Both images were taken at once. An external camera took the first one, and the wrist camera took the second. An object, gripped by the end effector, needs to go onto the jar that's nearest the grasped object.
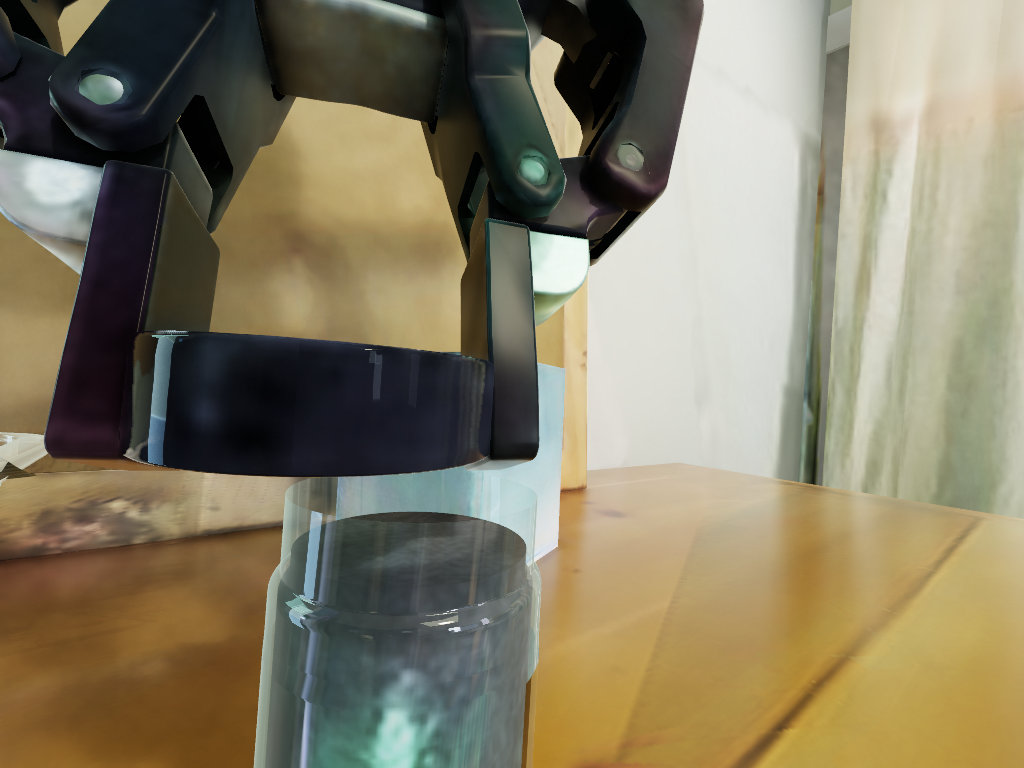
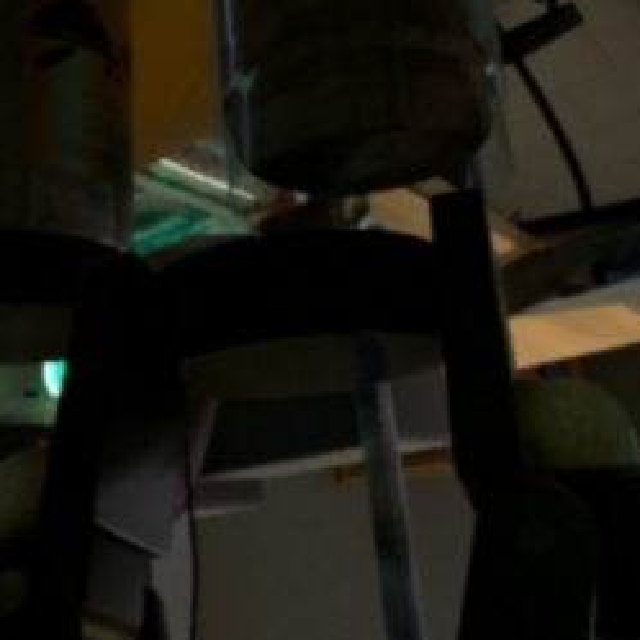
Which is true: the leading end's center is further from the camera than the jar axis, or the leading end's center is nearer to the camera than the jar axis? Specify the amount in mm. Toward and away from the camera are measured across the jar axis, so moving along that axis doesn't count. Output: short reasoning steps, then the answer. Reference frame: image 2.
Image 2: leading end at (301, 282), jar at (365, 142)
Image 1: leading end at (329, 445), jar at (415, 540)
Let g be the gap along the axis, d the offset away from image 2's camera, and s the offset to the right in image 2
s ≈ -11.3 mm
In image 2 it looks 19.0 mm out along the axis: 0.89 g + 0.46 d + 0.03 s = 19.0
In image 1 it looks 12.5 mm out along the axis: 0.95 g - 0.3 d - 0.03 s = 12.5
Solving: g = 16.2 mm, d = 10.7 mm
Final answer: Further, 10.7 mm

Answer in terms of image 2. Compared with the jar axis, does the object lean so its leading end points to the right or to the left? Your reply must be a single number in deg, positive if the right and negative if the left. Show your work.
Leading end at (301, 282)
10 mm back along its center line: (308, 349)
If it were straight, that would be at (308, 349)
The difference has a component of 0.1 px to the right
At about 7.04 px/mm, that's 0.1 / 7.04 = 0.0 mm
Its tail end leans asin(0.0 / 10) = 0° that way
Final answer: 0

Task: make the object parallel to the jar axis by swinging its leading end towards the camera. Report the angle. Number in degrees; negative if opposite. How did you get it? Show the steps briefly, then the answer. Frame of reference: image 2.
If it were straight, the object would be seen about 72° from end-on
It's seen about 73° from end-on
Its tail end leans 73 - 72 = 1° further from the camera, so its leading end points nearer to the camera
Final answer: -1

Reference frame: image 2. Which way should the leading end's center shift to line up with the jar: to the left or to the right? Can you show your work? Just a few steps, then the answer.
Leading end at (301, 282), jar at (365, 142)
Gap along the axis ≈ 16.1 mm
Pushed straight on, it lands at (292, 183)
Its miss has a component of 76.5 px to the left
Scale that way ≈ 6.76 px/mm
Offset = 76.5 / 6.76 = 11.3 mm
Final answer: Right
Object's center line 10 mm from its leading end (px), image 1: (334, 373)
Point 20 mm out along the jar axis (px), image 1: (423, 418)
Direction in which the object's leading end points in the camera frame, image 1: [-0.06, 1.00, -0.01]
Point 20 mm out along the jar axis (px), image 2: (383, 275)
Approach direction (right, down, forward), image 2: [-0.11, -0.92, 0.37]
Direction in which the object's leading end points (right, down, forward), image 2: [-0.11, -0.93, 0.35]
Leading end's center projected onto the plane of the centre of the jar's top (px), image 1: (321, 562)

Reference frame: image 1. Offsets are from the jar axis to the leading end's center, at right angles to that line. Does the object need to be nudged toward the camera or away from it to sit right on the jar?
Away from it

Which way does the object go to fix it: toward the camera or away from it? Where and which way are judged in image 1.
Away from the camera, 8.4 mm.

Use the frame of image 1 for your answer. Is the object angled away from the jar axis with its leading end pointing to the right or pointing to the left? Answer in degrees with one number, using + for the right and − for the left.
0
